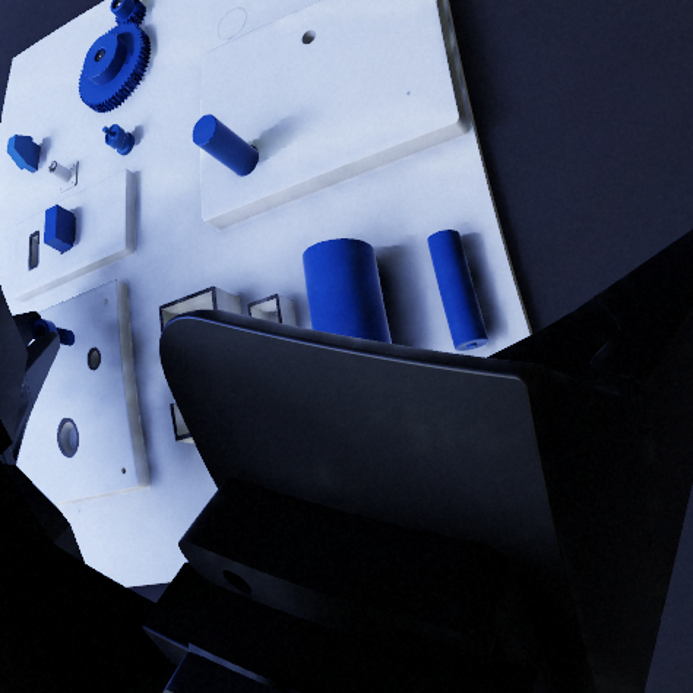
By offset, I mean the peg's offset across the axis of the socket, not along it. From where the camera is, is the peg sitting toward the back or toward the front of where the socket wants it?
back
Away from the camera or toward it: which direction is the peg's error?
Away from the camera.
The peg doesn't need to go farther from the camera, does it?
No, it doesn't.
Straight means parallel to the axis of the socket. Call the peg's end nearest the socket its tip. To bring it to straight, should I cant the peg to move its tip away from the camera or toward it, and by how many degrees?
Tip toward the camera, 17°
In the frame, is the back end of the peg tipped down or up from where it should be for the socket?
down
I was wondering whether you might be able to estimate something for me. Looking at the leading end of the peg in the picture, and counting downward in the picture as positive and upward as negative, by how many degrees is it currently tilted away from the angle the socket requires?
-4°
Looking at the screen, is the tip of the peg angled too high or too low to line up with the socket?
Too high
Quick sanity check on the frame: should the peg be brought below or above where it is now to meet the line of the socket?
Below
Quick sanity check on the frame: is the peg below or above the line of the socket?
Above
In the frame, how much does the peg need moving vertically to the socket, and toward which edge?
6.7 mm, toward the bottom edge
